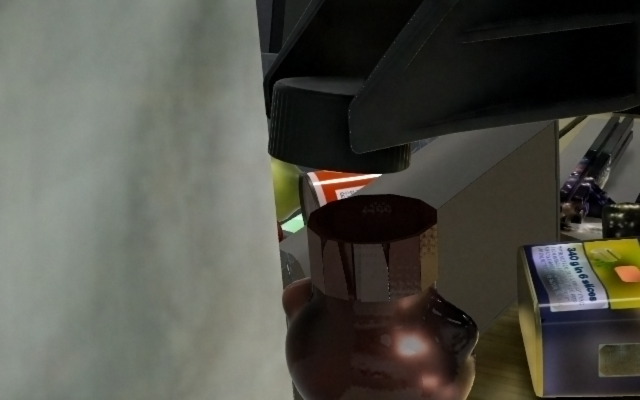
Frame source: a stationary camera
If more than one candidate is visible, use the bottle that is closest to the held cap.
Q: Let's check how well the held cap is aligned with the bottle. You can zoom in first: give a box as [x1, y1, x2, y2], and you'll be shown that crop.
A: [200, 10, 540, 350]
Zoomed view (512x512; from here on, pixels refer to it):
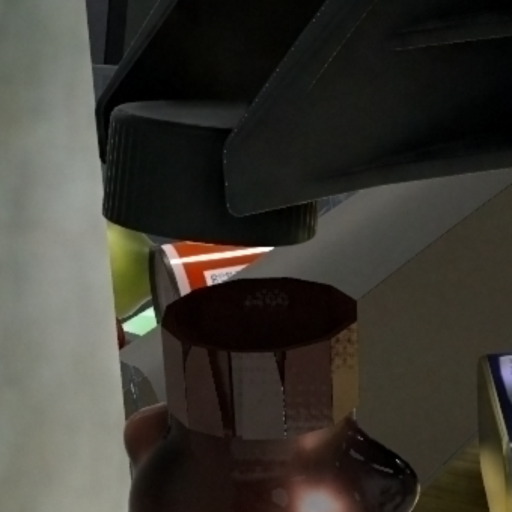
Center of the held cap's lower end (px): x=207, y=225
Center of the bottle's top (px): x=259, y=312
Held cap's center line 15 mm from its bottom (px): x=215, y=142
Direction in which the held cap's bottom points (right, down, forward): [-0.09, 0.96, 0.26]
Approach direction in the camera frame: [0.07, 0.93, 0.36]
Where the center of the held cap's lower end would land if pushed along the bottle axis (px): x=211, y=281

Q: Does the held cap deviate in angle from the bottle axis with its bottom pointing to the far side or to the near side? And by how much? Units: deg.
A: 7° to the near side

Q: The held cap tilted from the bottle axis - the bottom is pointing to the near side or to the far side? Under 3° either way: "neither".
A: Near side

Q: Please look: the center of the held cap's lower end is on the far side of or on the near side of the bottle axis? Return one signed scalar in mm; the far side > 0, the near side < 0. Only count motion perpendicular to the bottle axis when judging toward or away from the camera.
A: +16

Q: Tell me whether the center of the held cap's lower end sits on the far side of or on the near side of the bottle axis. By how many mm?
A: 16 mm to the far side
